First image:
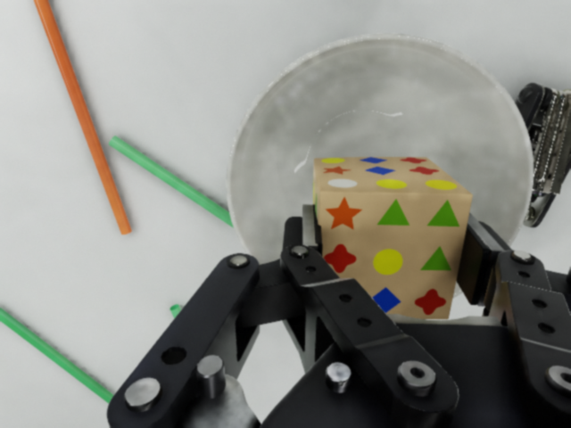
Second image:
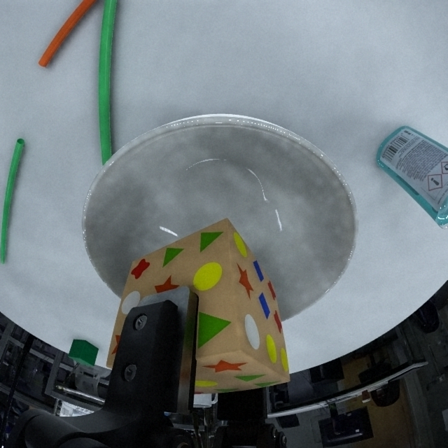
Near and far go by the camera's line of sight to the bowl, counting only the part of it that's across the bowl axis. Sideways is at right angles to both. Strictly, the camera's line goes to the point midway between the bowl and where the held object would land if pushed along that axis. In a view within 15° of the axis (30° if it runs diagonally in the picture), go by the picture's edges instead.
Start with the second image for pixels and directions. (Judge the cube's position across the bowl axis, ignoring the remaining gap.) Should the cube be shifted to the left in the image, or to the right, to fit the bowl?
It should be shifted to the right.
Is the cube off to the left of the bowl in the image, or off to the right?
It's off to the left.
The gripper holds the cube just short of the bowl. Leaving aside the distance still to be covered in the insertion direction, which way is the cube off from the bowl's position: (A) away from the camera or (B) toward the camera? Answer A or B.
B
